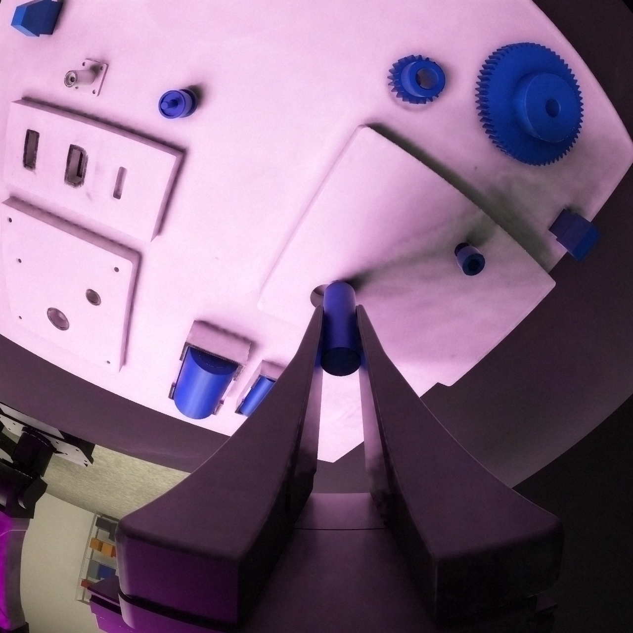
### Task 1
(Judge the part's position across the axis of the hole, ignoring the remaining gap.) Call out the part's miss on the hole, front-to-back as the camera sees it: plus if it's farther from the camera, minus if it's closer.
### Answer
-3 mm
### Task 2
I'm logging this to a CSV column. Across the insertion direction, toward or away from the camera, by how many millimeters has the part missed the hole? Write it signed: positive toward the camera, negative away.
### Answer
3
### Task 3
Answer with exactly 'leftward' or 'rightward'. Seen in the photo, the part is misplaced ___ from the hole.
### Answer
rightward
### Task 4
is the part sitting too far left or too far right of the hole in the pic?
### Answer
too far right
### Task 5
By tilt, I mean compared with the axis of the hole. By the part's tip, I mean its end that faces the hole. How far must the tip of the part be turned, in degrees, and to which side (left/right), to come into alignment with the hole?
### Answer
3 degrees, left
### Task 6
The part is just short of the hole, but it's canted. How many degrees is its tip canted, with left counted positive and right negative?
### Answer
-3°
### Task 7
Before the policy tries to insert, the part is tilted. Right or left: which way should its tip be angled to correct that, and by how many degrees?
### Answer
Left, 3 degrees
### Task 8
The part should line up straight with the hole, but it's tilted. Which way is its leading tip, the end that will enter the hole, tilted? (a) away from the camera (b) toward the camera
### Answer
a
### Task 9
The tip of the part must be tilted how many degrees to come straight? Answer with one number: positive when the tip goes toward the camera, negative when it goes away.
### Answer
+3°
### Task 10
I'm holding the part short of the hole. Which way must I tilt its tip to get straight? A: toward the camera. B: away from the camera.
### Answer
A
